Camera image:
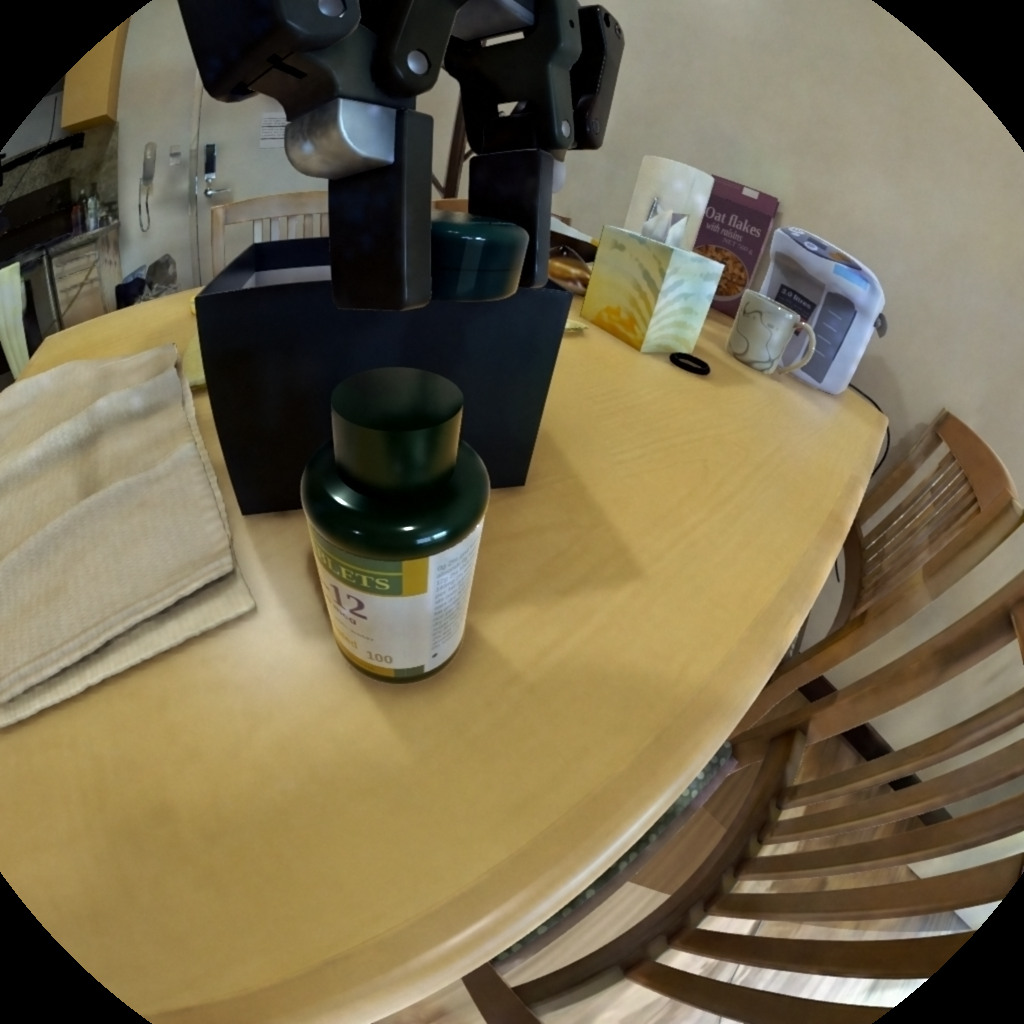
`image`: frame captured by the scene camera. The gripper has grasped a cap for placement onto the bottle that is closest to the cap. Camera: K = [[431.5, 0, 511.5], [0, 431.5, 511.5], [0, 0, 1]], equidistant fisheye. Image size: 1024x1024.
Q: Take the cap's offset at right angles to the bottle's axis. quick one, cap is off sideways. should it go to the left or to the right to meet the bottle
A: to the left
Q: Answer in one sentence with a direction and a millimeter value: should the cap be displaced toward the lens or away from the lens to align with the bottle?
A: It should be displaced 15 mm toward the lens.
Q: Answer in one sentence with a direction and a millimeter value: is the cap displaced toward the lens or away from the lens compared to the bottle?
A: It is displaced 15 mm away from the lens.
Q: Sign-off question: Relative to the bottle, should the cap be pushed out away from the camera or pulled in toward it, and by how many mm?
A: In toward the camera, 15 mm
